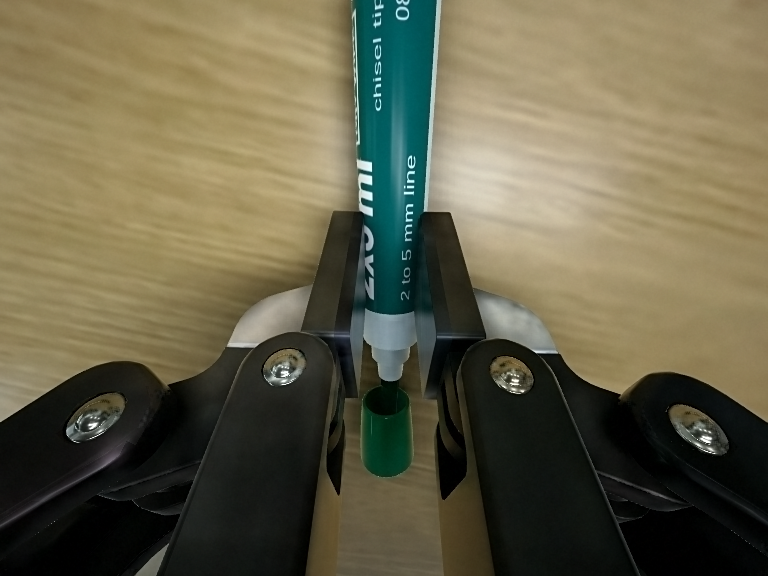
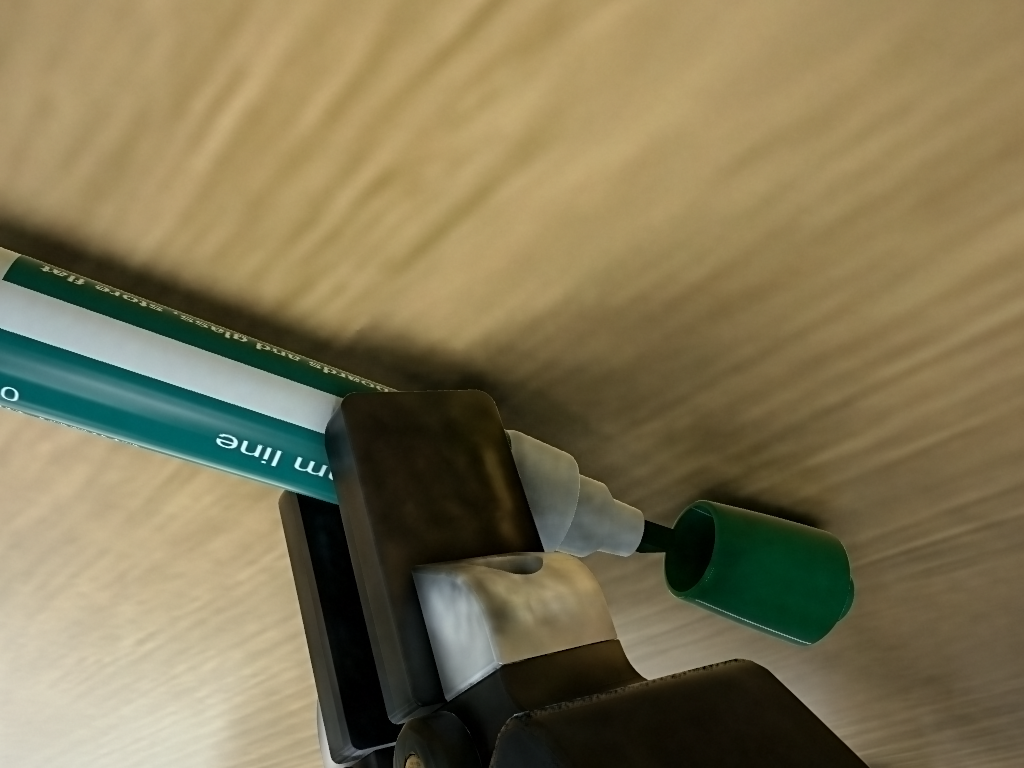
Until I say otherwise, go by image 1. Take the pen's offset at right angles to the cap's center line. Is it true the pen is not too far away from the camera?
Yes
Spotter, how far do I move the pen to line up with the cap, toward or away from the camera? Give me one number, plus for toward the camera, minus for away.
-2 mm
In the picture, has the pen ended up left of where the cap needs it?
No
